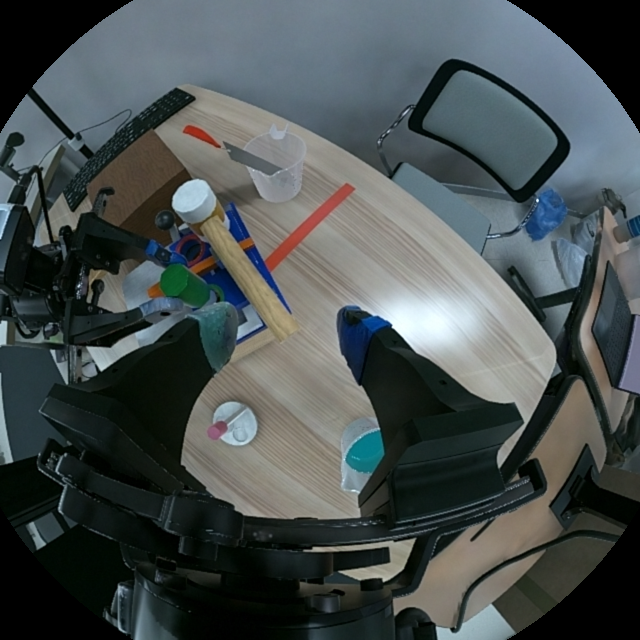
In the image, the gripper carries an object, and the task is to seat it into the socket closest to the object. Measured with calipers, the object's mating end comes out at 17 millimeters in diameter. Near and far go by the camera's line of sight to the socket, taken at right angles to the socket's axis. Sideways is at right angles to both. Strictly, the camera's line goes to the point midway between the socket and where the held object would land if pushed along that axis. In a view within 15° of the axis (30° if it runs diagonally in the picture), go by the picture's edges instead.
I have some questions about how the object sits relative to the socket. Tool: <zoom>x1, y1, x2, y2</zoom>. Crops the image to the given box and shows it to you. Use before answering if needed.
<zoom>160, 240, 260, 340</zoom>
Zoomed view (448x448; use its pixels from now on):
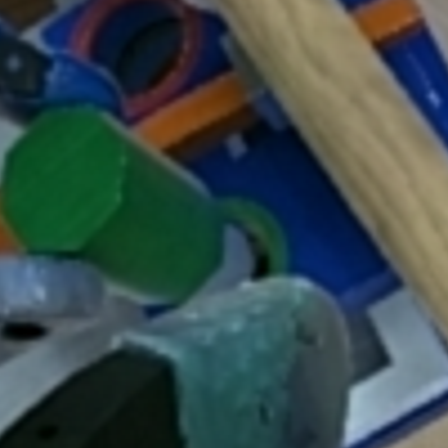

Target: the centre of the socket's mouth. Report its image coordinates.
[224, 264]

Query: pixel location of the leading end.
[220, 269]

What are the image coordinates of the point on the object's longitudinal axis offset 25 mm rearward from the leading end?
[166, 239]

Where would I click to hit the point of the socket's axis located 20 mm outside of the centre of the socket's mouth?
[184, 241]

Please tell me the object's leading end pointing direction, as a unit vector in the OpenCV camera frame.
[-0.02, 0.14, 0.99]

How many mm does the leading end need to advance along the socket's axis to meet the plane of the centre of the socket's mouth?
2.5 mm

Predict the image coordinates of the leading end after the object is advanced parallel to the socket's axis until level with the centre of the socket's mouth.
[225, 272]
